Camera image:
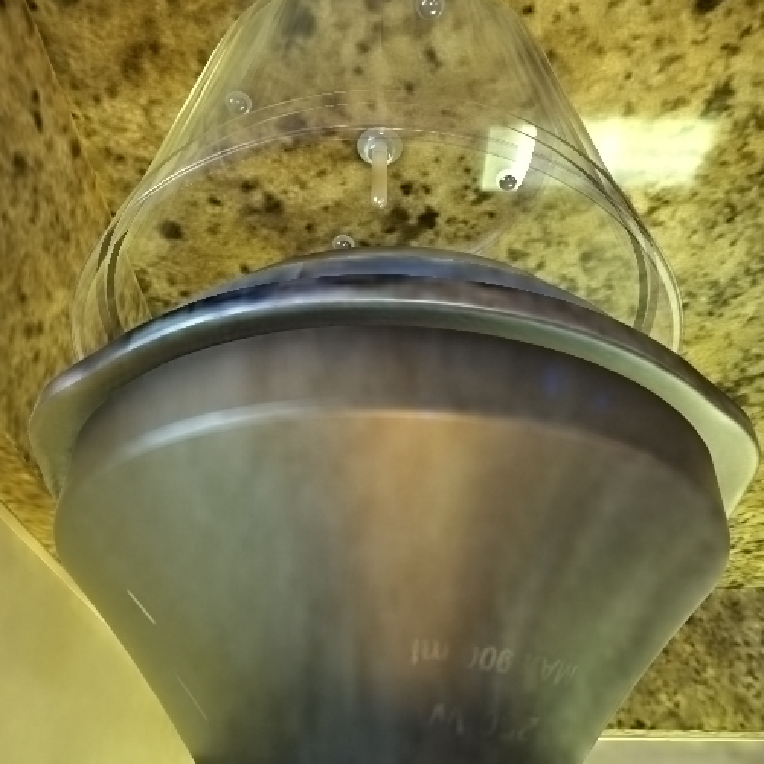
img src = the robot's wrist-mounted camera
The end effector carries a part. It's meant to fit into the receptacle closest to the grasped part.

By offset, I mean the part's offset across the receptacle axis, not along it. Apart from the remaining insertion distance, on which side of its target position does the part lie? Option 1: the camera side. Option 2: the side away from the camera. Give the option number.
2
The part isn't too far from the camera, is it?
Yes, it is.
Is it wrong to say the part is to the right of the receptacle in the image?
No
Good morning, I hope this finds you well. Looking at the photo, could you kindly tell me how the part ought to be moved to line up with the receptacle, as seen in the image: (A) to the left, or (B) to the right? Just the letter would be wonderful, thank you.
A
